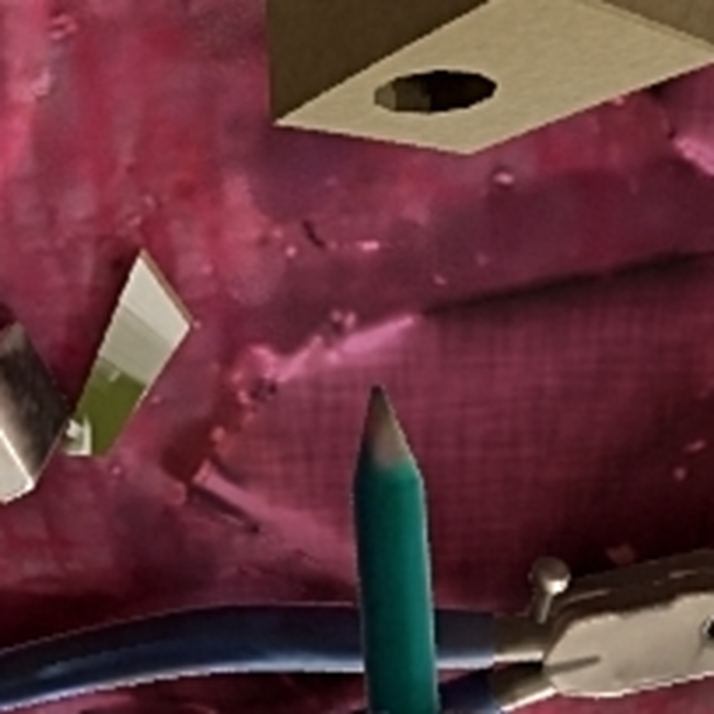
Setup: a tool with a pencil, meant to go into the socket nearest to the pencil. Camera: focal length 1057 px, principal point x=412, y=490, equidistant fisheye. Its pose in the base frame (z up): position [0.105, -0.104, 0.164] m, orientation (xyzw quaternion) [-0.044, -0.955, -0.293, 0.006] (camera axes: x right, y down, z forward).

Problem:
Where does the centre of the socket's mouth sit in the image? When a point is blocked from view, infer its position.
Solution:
x=434, y=93
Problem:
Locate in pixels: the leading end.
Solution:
x=377, y=386
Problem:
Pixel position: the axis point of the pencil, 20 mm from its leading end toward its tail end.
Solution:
x=391, y=597
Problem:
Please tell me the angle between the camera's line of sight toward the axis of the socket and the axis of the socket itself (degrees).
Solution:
70
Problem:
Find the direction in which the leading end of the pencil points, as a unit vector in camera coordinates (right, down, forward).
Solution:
[-0.07, -1.00, 0.05]
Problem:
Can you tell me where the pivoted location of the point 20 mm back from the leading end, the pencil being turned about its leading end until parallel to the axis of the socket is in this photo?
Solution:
x=392, y=596
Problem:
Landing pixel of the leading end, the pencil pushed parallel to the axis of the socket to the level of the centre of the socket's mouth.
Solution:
x=358, y=105
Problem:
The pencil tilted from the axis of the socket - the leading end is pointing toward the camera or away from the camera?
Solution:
away
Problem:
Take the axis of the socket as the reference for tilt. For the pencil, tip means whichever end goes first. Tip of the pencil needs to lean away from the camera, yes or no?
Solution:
No
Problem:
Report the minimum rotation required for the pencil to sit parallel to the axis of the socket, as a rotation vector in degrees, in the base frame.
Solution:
[-4, 0, 0]
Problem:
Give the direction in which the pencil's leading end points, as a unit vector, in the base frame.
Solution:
[-0.02, -0.80, -0.60]
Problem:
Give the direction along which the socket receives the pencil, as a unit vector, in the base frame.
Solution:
[-0.02, -0.84, -0.55]
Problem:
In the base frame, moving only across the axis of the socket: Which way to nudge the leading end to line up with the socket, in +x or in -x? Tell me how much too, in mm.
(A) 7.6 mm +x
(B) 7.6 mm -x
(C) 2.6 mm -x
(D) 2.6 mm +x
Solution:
B
